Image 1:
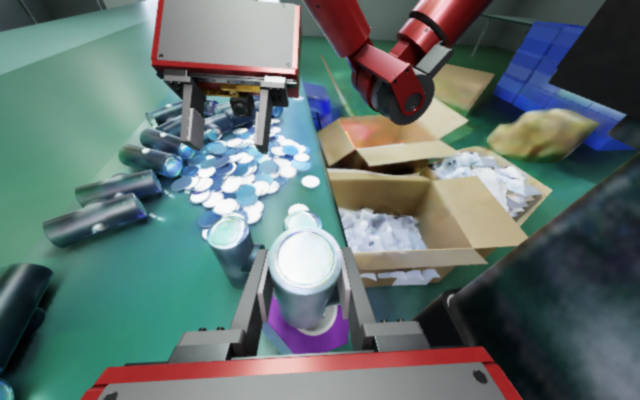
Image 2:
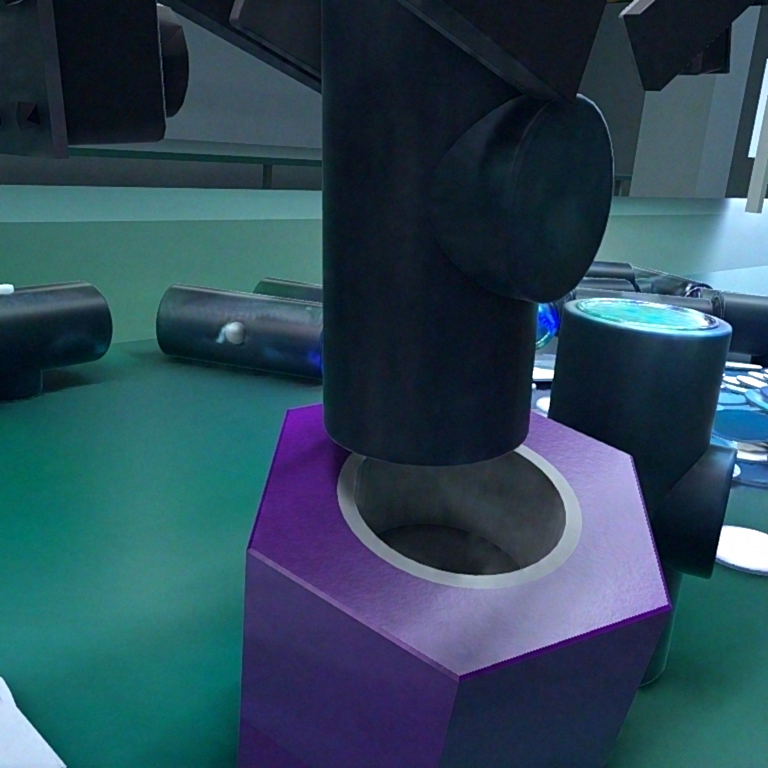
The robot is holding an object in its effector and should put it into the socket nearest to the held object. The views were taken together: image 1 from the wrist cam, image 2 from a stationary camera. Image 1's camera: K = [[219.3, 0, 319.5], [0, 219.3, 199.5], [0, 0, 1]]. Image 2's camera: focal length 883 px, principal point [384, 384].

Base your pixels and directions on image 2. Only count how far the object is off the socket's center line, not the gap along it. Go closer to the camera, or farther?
Closer.
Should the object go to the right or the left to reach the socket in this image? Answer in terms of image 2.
The right
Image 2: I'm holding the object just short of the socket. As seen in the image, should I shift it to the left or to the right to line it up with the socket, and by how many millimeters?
To the right, 10.7 mm
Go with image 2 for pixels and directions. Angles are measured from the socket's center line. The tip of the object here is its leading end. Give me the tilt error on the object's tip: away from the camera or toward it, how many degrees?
Toward the camera, 13°
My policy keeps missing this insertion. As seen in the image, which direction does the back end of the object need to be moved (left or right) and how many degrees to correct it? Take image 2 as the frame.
Right, 7 degrees
